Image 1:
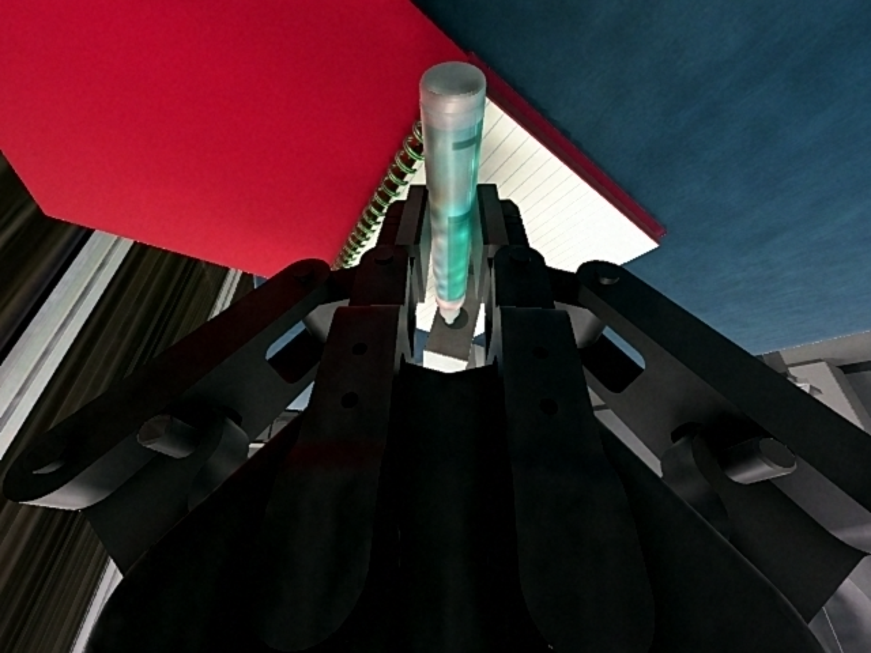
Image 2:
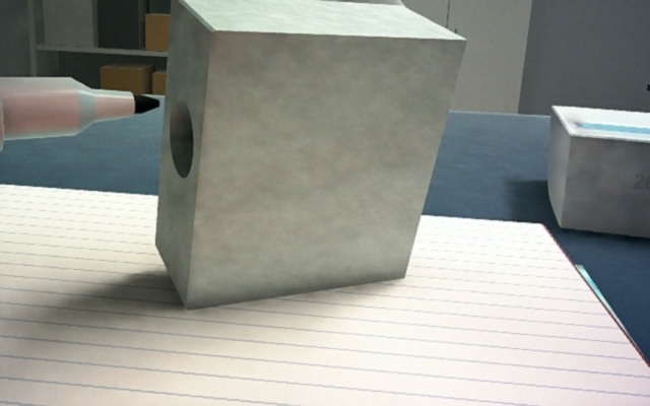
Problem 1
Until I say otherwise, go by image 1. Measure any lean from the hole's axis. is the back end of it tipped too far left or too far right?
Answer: left

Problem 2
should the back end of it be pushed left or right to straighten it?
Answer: right

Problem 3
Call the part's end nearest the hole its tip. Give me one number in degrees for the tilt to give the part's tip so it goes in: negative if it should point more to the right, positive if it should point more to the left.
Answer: +4°

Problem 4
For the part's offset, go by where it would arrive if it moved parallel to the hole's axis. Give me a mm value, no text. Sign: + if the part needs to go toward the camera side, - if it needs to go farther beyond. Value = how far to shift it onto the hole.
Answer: -9

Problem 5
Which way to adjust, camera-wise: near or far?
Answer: Far.

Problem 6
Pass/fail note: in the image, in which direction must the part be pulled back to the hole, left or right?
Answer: Right

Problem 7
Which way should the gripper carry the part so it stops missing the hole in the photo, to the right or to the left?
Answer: It should carry it to the right.
